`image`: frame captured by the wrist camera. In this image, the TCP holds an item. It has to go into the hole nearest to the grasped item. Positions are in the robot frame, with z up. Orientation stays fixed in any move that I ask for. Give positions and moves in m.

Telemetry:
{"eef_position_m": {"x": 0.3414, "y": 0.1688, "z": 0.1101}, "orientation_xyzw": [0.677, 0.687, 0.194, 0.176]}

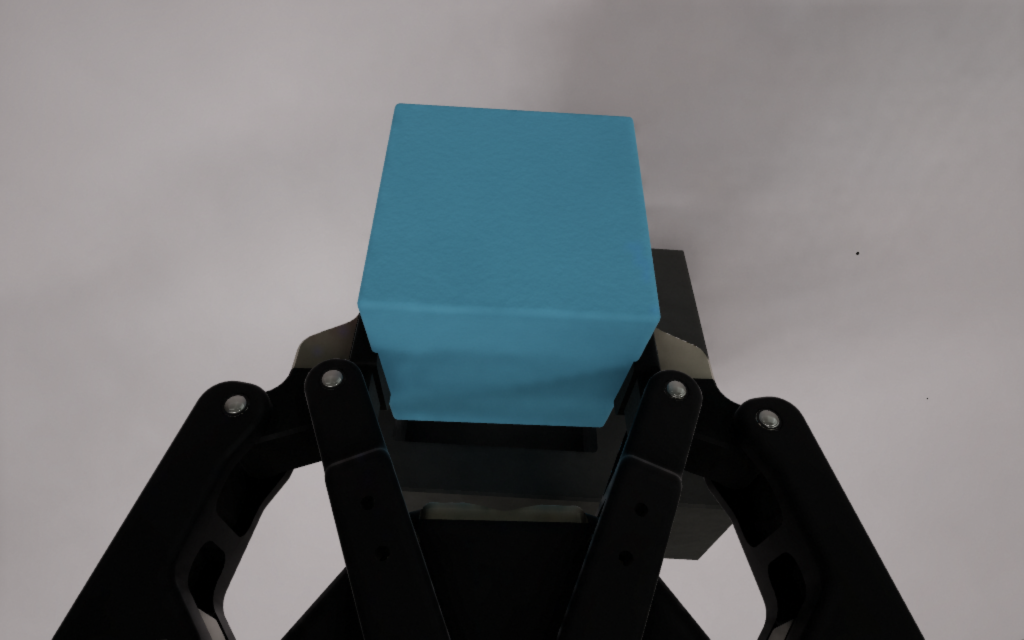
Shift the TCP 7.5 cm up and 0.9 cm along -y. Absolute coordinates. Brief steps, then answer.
Now at {"x": 0.3414, "y": 0.1688, "z": 0.1101}
Move by {"x": 0.0000, "y": -0.0090, "z": 0.0750}
x: 0.3414 + 0.0000 = 0.3414
y: 0.1688 - 0.0090 = 0.1598
z: 0.1101 + 0.0750 = 0.1851
Answer: {"x": 0.3414, "y": 0.1598, "z": 0.1851}
